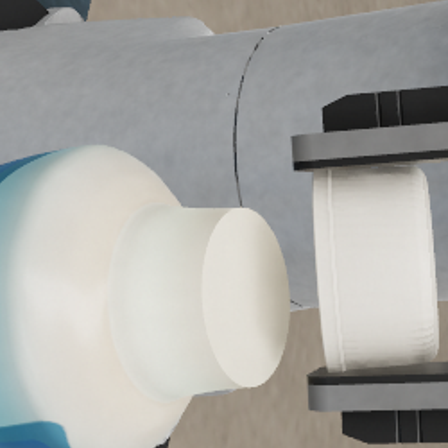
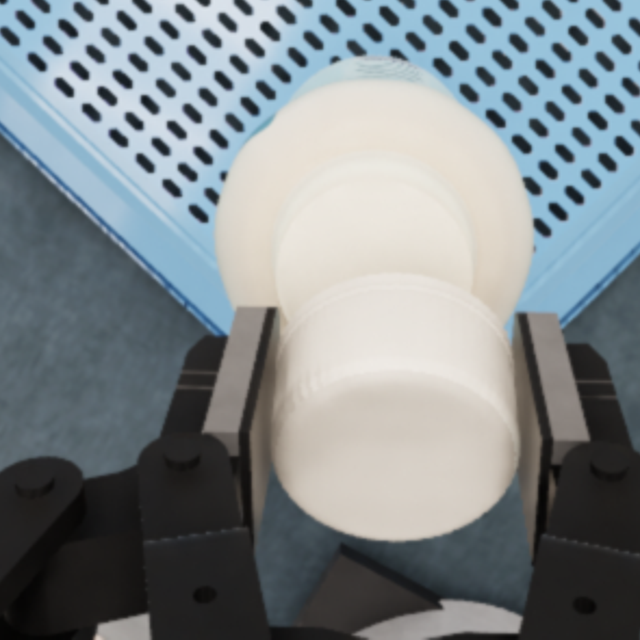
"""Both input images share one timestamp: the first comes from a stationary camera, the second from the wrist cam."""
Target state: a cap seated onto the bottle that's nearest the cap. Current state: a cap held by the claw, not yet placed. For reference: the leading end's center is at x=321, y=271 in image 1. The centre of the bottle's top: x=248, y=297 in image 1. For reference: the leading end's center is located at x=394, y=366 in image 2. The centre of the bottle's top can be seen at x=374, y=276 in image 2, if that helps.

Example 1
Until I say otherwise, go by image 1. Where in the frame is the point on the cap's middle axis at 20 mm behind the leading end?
x=423, y=264
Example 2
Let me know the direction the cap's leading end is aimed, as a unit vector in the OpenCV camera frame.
[-0.99, 0.07, 0.07]
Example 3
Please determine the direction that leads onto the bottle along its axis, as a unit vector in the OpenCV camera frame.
[-0.88, 0.05, 0.47]
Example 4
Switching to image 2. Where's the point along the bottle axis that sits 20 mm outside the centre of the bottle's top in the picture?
x=374, y=307
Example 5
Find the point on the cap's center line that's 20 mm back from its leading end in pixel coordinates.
x=394, y=455
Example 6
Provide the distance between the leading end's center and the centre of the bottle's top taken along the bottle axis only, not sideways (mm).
9.5 mm
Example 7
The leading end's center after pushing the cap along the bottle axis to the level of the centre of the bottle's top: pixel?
x=393, y=349
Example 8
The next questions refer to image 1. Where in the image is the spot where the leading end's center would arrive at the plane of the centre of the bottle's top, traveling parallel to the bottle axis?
x=278, y=274
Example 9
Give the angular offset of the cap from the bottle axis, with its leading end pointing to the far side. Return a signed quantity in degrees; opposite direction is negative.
-24
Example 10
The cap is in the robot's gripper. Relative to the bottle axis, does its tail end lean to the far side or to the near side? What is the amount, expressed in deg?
Far side, 24°
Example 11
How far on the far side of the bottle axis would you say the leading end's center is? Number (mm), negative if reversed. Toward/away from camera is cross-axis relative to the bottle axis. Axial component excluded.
13.0
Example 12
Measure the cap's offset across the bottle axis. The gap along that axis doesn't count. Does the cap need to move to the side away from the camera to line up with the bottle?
No
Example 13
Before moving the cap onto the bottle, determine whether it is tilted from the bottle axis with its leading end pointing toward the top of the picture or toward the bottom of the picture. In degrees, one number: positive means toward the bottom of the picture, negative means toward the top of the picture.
1
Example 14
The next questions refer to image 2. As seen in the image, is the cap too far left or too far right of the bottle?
Too far right
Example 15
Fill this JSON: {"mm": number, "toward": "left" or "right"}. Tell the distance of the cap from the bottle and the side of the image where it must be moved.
{"mm": 2.9, "toward": "left"}
